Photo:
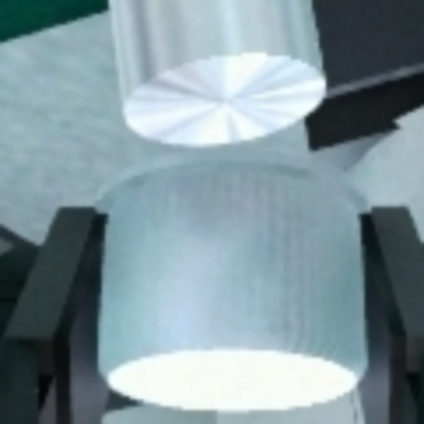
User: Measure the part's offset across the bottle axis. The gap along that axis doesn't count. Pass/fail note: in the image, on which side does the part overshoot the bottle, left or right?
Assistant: Left
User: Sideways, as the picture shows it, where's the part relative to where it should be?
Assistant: Too far left
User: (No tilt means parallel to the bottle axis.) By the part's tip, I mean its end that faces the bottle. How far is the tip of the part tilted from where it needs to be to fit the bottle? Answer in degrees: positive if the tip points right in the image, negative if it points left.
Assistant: +8.5°
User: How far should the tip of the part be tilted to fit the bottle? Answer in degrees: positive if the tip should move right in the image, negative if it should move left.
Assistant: -8.5°
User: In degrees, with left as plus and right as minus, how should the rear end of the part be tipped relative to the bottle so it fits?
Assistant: -8.5°
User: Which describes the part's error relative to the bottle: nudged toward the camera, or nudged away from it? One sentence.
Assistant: It's nudged away from the camera.
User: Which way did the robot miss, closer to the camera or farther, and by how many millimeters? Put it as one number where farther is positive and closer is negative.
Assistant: +5.2 mm
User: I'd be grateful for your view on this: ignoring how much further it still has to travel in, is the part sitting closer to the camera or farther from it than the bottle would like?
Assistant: farther
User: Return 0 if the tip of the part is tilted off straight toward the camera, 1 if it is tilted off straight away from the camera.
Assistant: 1
